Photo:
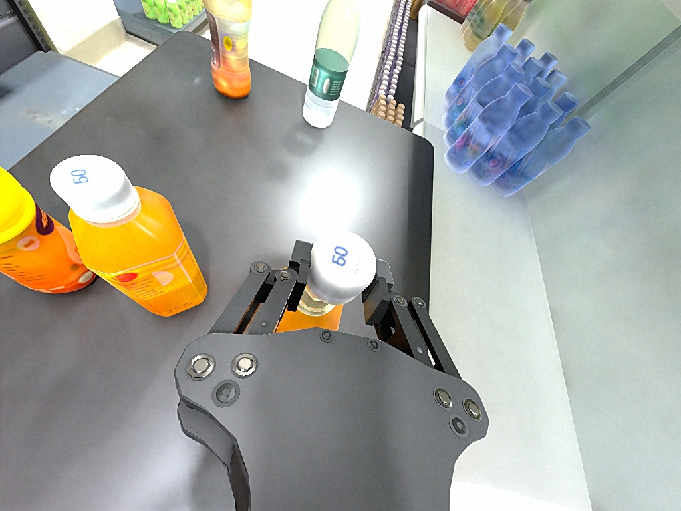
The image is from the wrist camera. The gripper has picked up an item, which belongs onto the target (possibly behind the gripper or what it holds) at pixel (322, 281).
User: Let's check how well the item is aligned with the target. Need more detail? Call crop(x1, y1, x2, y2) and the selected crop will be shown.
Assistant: crop(280, 250, 390, 360)
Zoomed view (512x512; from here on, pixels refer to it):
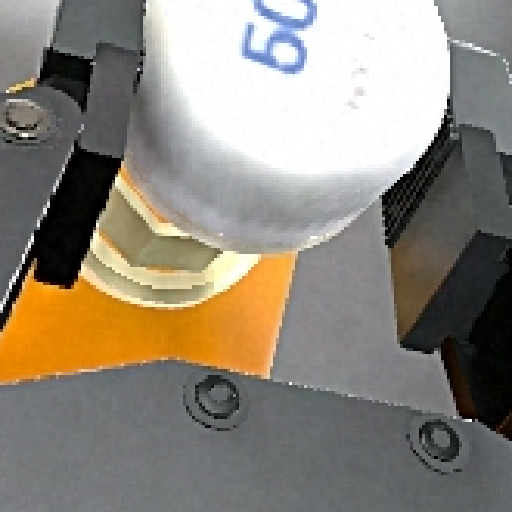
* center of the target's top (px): [200, 147]
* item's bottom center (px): [251, 116]
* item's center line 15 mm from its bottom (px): [291, 61]
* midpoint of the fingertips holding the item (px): [272, 44]
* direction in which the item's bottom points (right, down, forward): [-0.30, 0.44, 0.85]
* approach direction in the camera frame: [-0.30, 0.42, 0.86]
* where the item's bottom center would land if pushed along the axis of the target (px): [195, 186]
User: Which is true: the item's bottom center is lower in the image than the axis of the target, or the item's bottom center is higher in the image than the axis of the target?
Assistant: lower
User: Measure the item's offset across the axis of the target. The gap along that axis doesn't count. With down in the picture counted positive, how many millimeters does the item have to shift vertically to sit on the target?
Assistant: -5 mm
